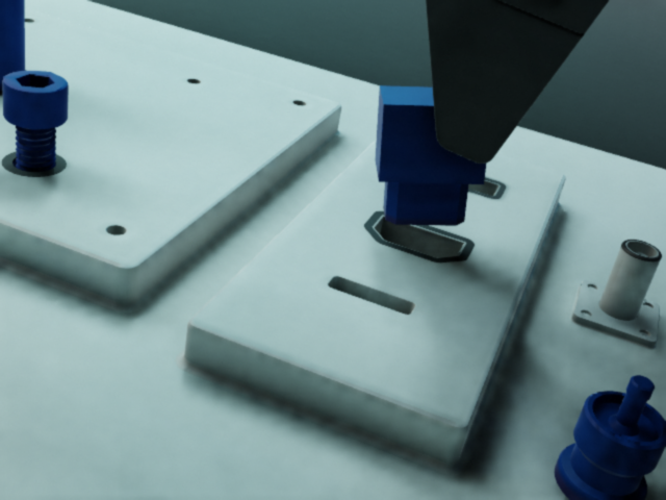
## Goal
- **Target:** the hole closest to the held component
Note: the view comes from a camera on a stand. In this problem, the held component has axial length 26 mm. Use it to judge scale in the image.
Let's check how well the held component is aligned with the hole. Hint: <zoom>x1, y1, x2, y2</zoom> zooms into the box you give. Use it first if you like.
<zoom>270, 80, 510, 320</zoom>
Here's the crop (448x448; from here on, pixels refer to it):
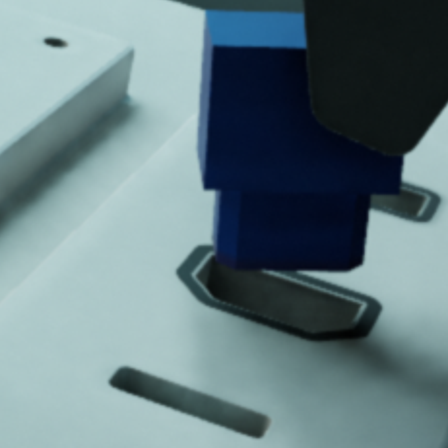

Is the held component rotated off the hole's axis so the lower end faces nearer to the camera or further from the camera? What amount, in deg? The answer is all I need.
Nearer, 1 degree
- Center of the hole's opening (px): (275, 295)
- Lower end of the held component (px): (287, 255)
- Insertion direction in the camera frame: [-0.17, 0.85, 0.49]
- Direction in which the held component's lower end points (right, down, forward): [-0.03, 0.89, 0.46]
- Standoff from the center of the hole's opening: 5 mm
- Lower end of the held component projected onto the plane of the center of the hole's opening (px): (277, 296)
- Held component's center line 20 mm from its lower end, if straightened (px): (328, 91)
